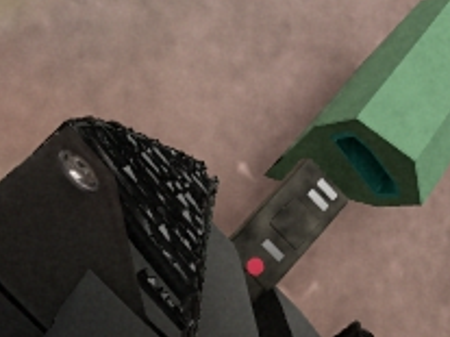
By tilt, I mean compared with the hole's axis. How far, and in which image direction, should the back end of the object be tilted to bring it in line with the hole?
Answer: 2.6° to the right
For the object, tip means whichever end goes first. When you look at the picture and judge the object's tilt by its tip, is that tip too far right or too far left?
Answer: The tip is too far right.
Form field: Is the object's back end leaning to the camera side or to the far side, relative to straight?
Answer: The back end leans 7.4° to the far side.
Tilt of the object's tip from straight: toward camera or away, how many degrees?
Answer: Toward, 7.4°
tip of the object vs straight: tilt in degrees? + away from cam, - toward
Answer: -7.4°
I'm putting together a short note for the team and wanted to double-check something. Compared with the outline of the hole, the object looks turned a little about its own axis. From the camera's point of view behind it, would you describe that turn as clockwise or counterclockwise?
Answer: Counterclockwise
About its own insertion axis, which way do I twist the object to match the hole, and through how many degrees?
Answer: Clockwise, through 8.8 degrees.
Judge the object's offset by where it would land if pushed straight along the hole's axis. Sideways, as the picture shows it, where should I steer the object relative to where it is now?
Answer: Further right
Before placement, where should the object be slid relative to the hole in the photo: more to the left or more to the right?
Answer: It should be slid more to the right.
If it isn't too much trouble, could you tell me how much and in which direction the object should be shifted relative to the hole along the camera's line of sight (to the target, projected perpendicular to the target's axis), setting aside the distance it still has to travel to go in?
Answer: 1.9 mm away from the camera
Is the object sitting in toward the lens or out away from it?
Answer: in
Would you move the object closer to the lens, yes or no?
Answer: No
